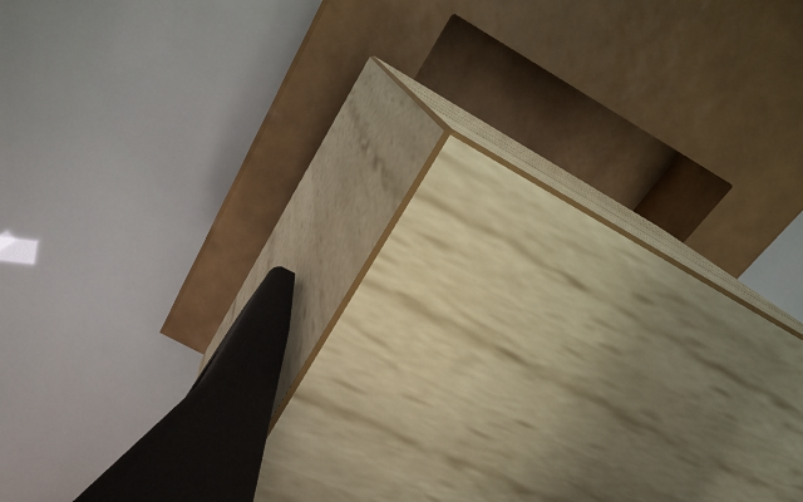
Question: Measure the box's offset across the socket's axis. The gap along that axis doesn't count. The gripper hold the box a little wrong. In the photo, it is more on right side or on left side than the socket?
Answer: Left side
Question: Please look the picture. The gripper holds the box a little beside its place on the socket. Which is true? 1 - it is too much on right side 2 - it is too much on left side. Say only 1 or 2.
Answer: 2
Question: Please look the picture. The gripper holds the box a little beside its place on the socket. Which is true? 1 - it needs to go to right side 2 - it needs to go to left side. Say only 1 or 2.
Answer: 1
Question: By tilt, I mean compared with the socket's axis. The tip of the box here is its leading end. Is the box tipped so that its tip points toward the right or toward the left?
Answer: Its tip points toward the left.
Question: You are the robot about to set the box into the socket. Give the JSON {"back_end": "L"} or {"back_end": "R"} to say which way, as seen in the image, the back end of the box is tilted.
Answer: {"back_end": "R"}
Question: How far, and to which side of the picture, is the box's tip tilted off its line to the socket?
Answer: 13° to the left
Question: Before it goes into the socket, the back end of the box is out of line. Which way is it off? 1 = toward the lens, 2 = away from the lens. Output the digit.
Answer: 1
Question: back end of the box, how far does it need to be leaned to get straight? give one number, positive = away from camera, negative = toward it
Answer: +7°
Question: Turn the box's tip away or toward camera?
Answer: toward
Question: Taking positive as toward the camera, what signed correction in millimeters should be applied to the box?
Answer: +2 mm
